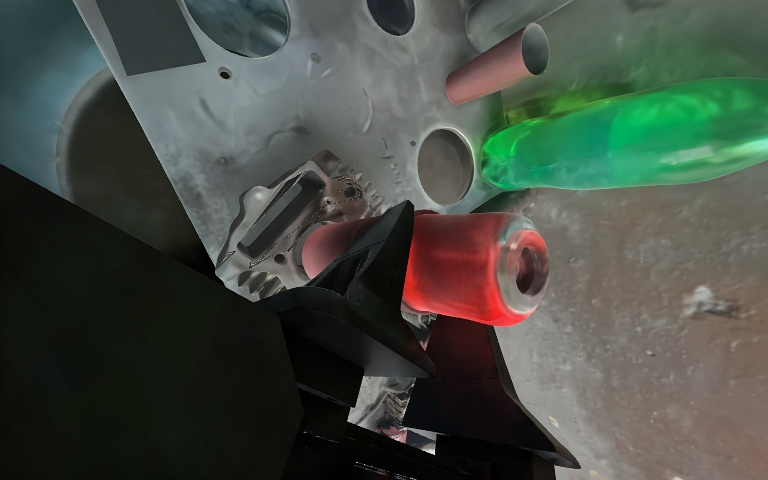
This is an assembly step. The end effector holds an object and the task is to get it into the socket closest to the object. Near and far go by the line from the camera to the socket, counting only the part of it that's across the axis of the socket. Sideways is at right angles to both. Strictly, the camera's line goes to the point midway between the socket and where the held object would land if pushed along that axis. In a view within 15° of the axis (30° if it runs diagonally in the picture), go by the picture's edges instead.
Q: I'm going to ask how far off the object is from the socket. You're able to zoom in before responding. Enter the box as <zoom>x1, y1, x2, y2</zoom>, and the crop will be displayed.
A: <zoom>190, 160, 510, 480</zoom>
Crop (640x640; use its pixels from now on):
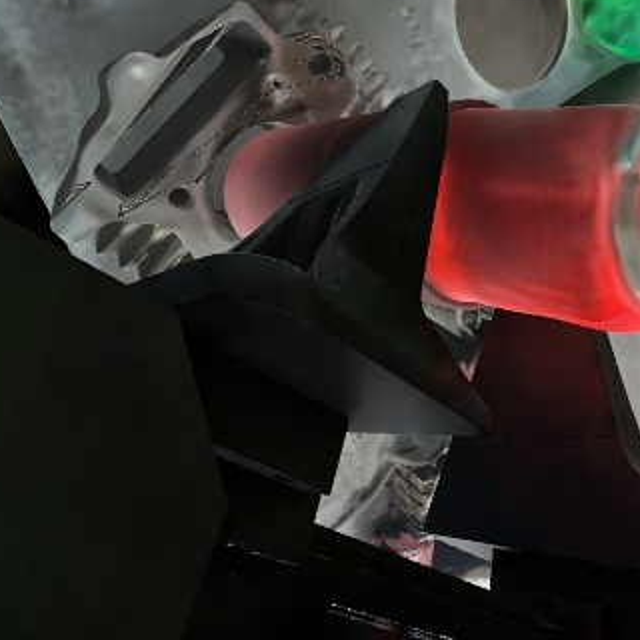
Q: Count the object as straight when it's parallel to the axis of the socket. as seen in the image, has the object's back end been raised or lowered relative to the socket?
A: it's been raised.
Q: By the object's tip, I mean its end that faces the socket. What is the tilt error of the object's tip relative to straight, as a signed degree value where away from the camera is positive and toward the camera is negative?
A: -2°
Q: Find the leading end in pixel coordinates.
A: [286, 191]
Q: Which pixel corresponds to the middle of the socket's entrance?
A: [276, 186]
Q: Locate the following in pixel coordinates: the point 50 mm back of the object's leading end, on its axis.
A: [362, 196]
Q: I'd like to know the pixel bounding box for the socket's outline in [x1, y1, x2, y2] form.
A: [213, 123, 333, 247]
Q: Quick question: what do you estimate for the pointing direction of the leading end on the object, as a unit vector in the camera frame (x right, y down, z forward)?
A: [-0.59, 0.02, 0.80]
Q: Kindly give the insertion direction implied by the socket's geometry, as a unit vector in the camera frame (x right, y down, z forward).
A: [-0.50, -0.12, 0.86]
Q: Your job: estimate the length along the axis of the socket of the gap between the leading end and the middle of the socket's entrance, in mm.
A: 9 mm
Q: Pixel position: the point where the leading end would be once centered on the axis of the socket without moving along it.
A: [284, 190]
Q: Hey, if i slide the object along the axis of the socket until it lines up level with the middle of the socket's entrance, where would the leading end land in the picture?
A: [277, 187]
